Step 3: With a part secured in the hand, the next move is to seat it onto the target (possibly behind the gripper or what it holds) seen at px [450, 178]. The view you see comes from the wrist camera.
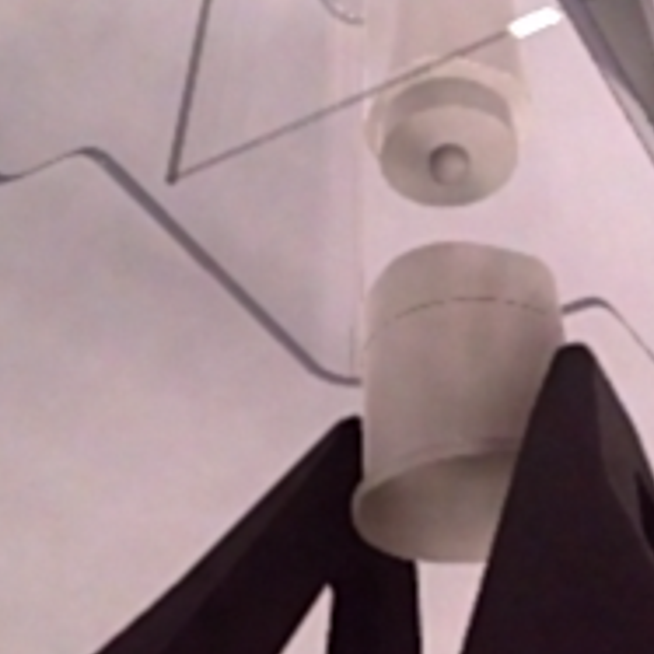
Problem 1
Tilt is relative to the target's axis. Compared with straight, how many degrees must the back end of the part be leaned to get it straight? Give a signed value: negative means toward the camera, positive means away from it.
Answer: -6°
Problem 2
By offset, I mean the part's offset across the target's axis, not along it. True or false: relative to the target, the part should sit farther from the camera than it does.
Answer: False
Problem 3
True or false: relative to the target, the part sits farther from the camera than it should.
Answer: True
